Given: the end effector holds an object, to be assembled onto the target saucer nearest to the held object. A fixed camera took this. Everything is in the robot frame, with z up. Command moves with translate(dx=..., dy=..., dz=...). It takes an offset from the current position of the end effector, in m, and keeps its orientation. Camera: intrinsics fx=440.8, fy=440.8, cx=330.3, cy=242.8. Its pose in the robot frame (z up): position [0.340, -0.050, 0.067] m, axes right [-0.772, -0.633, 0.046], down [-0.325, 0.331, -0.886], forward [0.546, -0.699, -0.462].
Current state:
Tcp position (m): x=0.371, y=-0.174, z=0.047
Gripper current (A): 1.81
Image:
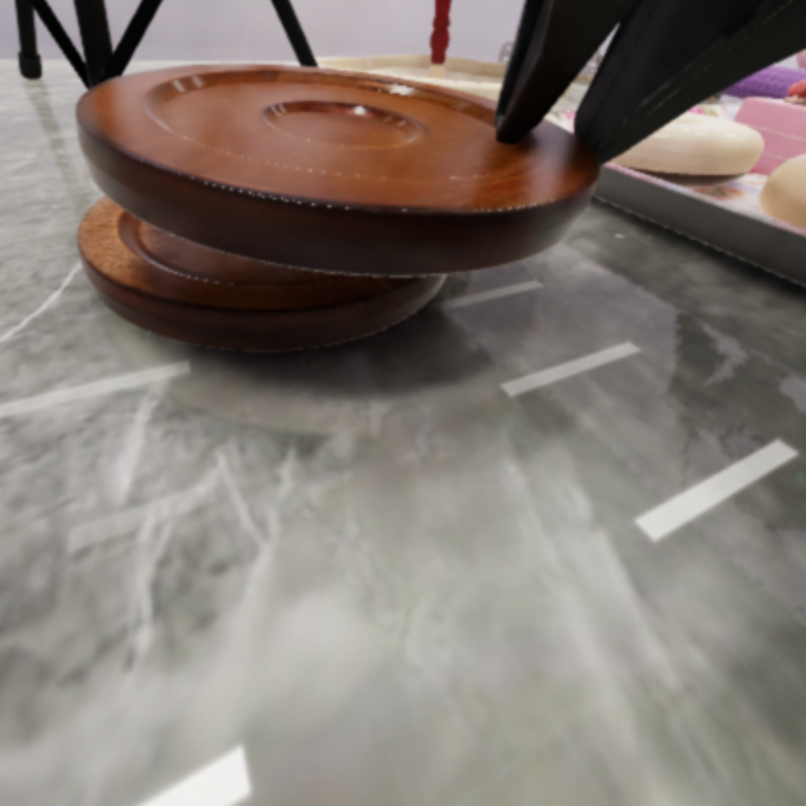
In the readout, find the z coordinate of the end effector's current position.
0.047 m
